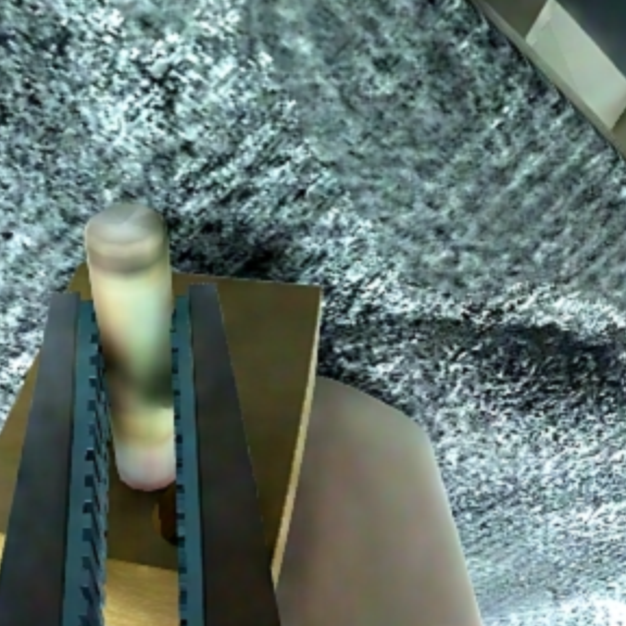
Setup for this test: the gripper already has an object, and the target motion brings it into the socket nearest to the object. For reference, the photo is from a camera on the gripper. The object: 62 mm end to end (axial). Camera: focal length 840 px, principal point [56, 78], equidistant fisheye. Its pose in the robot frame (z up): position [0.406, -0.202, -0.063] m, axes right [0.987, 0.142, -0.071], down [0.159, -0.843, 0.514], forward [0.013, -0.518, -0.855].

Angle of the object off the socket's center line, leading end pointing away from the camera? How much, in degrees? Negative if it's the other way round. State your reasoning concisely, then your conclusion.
If it were straight, the object would be seen about 33° from end-on
It's seen about 37° from end-on
Its tail end leans 37 - 33 = 4° farther from the camera, so its leading end points closer to the camera
=> -4
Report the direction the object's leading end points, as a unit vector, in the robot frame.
[0.28, -0.96, 0.07]
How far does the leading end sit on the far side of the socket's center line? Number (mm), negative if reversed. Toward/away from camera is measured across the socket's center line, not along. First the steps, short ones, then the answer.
Leading end at [149, 468], socket at [191, 514]
Gap along the axis ≈ 0.4 mm
Pushed straight in, it lands at [149, 469]
Its miss has a component of 49.1 px farther from the camera
Scale that way ≈ 4.28 px/mm
Offset = 49.1 / 4.28 = 11.5 mm
=> 11.5
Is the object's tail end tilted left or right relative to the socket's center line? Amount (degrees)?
Right, 1 degree
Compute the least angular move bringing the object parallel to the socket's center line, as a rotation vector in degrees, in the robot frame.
[4, 1, 1]
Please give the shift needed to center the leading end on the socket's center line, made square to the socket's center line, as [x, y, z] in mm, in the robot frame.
[7.5, 2.3, 10.9]
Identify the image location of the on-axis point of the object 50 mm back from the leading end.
[130, 281]
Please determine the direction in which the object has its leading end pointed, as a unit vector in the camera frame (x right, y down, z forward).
[0.13, 0.89, 0.44]
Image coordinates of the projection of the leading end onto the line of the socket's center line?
[191, 513]
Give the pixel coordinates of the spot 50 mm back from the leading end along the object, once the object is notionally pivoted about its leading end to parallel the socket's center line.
[125, 297]
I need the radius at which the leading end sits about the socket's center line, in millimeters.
13.5 mm
